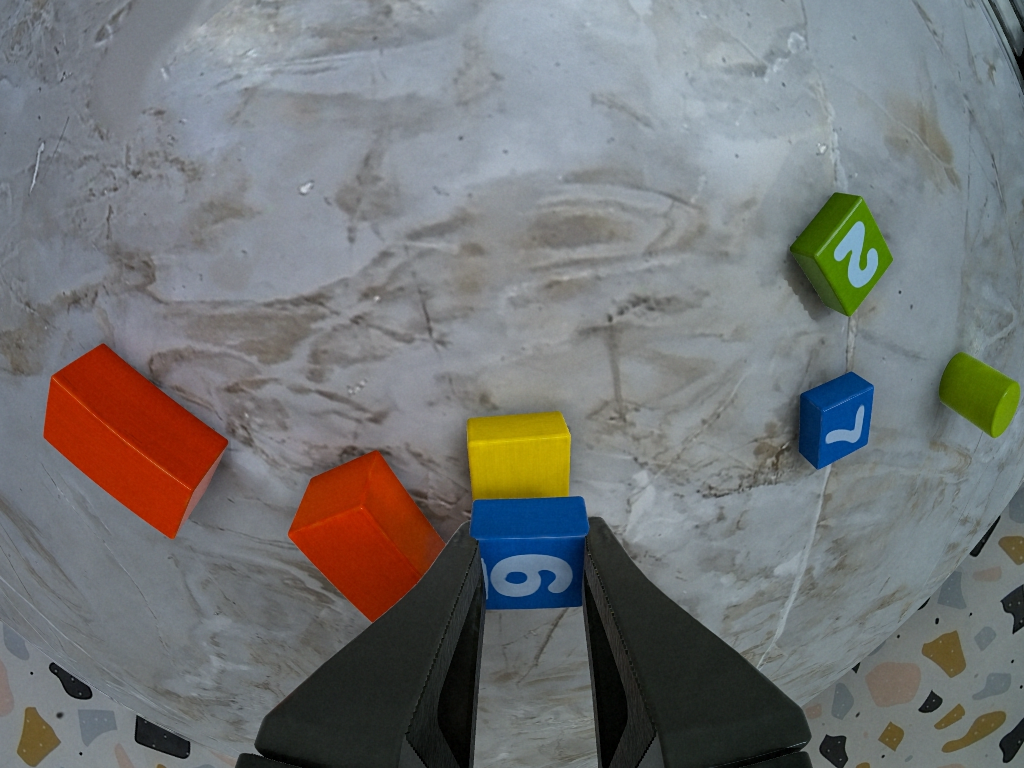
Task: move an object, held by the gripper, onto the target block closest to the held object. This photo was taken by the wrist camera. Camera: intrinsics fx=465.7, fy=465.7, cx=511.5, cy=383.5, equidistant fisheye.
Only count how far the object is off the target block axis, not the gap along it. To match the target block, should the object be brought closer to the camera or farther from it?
Closer
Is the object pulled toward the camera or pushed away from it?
pushed
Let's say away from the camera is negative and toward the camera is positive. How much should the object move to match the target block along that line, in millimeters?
+5.9 mm
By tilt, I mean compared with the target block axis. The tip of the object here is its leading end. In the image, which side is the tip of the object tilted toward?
Right
